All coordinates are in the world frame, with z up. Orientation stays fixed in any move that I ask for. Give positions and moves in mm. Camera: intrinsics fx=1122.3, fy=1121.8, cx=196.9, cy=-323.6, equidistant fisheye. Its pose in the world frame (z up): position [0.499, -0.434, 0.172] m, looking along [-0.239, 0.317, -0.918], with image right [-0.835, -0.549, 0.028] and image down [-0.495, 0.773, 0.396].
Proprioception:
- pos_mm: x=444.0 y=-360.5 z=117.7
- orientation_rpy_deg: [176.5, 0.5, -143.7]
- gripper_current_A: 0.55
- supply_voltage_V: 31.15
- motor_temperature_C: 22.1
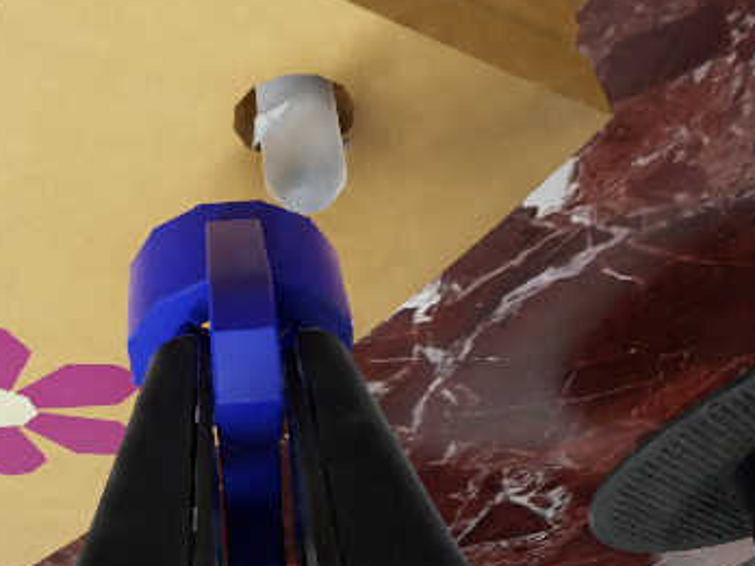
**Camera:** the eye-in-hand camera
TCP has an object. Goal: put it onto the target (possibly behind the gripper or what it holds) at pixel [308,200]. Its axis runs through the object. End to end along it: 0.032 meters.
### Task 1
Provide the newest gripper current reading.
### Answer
0.55 A
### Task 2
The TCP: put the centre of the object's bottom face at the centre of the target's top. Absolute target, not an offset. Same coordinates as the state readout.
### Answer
x=436.8 y=-365.3 z=107.6
